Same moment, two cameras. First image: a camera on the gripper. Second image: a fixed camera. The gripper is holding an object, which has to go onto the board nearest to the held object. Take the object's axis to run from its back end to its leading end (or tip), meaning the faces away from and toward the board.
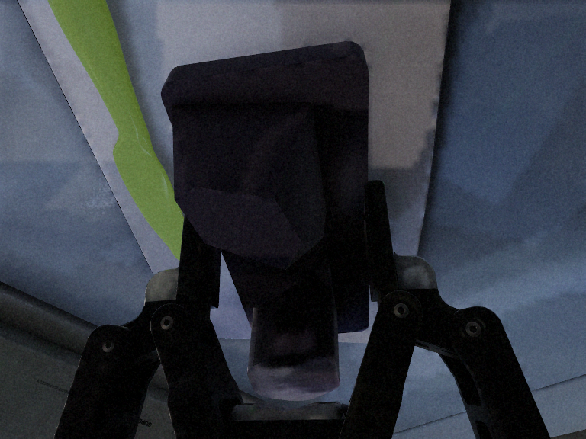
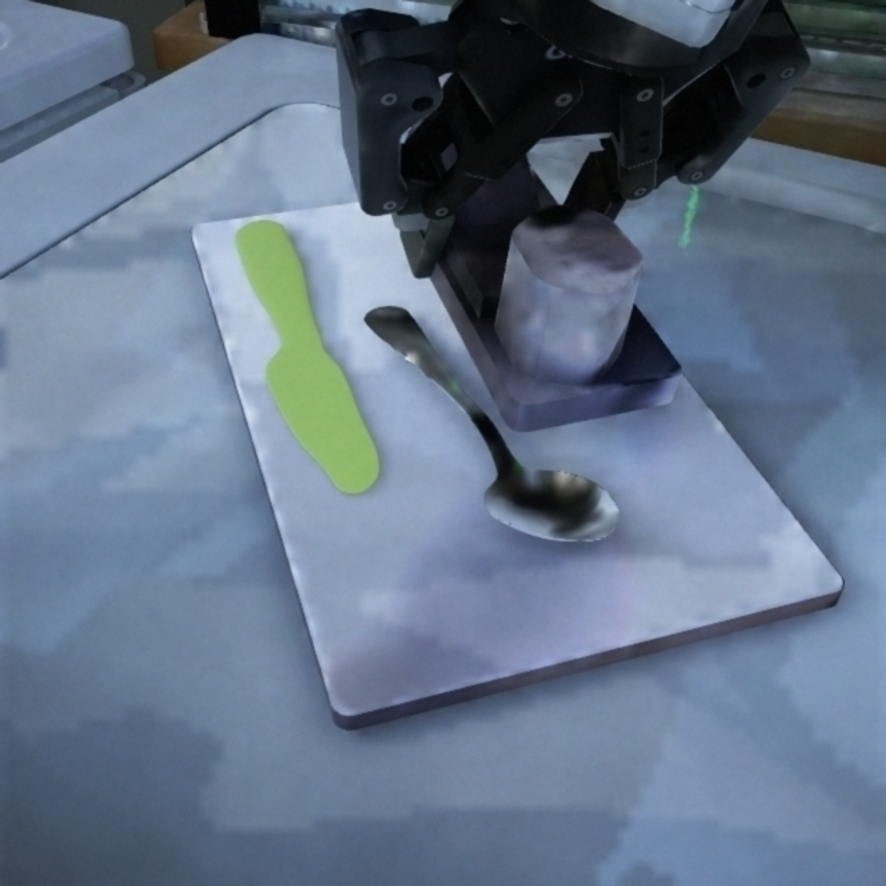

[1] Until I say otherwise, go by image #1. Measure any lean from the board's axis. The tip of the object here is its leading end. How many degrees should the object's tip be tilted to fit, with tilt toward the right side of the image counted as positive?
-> 6.0°
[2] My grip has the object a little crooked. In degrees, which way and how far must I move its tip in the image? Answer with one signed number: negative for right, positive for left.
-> -6.0°
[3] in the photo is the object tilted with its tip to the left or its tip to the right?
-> left
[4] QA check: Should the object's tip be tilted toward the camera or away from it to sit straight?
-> The tip should be tilted 4.1° away from the camera.
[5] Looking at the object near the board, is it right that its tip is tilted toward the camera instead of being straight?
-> Yes
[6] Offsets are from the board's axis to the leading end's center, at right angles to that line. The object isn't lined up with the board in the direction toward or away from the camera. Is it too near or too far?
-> Too near
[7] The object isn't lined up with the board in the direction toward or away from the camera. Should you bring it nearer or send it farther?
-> Farther
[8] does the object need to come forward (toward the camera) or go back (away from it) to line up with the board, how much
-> back, 5 mm
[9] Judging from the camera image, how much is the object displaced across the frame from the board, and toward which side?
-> 19 mm toward the right
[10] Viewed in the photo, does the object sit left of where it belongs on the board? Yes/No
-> No
